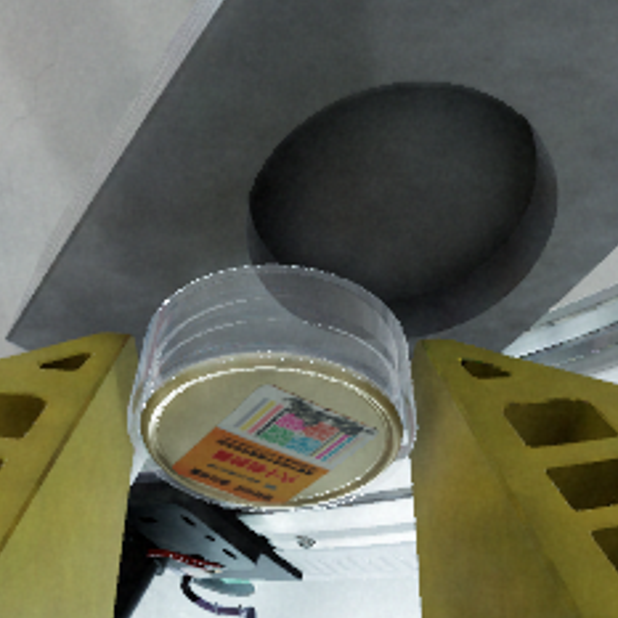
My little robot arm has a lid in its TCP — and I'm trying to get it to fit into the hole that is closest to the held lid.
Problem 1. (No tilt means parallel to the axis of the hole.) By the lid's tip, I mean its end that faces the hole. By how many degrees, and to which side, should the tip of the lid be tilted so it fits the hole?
2° to the left
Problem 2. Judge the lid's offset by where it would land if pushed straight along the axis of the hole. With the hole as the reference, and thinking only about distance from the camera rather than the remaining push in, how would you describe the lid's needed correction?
Closer to the camera
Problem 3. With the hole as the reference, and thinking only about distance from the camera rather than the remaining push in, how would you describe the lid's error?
Further from the camera than the target
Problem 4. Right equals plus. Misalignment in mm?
-20.0 mm
